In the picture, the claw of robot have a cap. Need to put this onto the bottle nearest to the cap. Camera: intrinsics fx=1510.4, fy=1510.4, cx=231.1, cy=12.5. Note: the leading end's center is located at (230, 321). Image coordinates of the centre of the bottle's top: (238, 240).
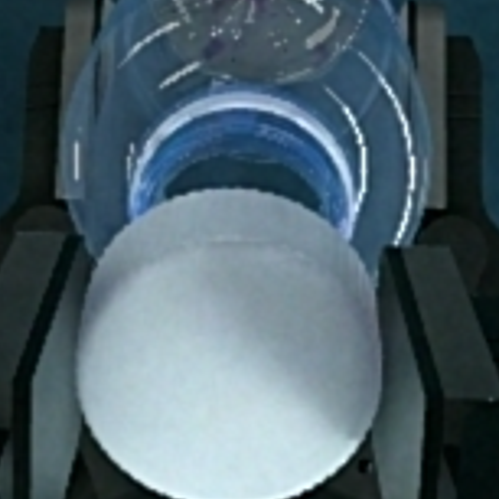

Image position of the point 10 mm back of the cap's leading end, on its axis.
(228, 371)
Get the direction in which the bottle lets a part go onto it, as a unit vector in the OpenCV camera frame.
[0.04, -0.23, 0.97]
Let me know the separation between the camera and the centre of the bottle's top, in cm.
20.0 cm
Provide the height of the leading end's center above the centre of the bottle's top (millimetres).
35.7 mm
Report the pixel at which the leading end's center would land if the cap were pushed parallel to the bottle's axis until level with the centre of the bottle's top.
(241, 204)
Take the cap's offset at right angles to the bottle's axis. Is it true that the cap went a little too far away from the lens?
No
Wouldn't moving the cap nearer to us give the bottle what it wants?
No
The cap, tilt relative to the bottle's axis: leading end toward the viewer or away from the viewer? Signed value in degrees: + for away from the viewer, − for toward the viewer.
-5
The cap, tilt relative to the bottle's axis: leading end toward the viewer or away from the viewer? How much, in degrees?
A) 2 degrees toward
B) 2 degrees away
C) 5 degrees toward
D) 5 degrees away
C
